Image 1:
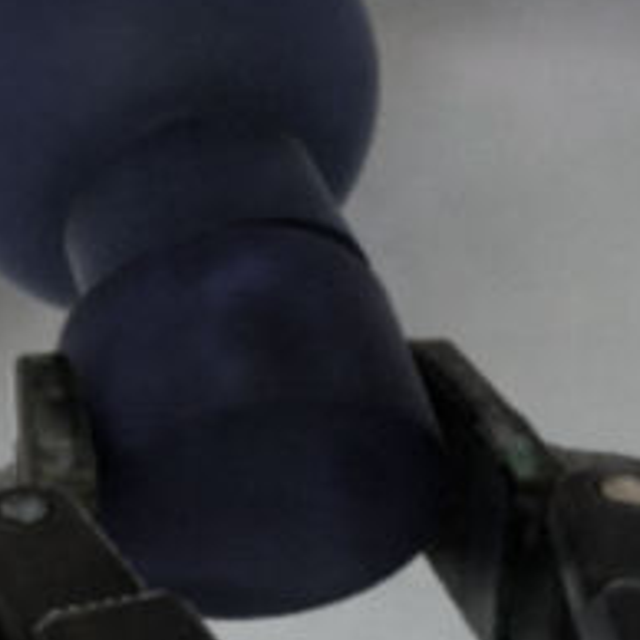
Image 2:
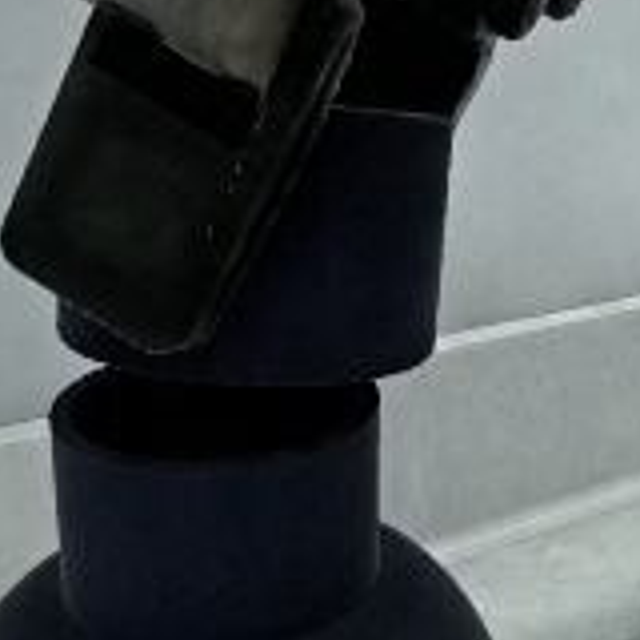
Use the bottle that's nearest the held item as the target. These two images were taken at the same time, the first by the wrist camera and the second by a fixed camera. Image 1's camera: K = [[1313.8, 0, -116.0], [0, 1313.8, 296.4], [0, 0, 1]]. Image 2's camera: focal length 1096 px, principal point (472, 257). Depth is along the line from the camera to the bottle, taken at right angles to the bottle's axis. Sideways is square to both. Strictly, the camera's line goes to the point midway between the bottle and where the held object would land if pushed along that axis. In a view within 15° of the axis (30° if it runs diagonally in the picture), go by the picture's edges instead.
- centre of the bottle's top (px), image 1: (236, 322)
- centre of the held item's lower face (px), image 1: (220, 347)
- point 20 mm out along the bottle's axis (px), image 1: (288, 439)
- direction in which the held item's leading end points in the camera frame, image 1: [0.02, -0.69, 0.72]
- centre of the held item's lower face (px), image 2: (251, 340)
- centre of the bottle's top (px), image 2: (219, 397)
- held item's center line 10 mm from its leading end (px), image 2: (256, 254)
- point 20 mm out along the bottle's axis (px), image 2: (212, 226)
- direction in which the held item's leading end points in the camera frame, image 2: [-0.09, 0.99, 0.13]
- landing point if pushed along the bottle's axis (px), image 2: (252, 386)
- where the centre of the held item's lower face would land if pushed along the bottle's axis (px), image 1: (207, 315)
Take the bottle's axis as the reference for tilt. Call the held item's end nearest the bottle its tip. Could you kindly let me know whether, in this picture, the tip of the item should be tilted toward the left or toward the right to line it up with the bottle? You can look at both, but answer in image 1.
The tip should be tilted toward the left.
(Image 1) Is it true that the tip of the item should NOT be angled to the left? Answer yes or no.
no
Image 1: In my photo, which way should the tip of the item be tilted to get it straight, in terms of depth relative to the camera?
Toward the camera
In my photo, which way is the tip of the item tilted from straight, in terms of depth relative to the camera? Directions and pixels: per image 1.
Away from the camera
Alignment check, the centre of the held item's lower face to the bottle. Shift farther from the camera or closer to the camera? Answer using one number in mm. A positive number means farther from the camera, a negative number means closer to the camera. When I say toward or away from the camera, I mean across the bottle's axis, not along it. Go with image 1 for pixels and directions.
+4
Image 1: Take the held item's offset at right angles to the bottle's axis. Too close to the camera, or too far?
Too close.
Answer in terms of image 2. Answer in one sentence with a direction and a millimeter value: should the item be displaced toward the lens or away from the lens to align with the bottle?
It should be displaced 3 mm toward the lens.
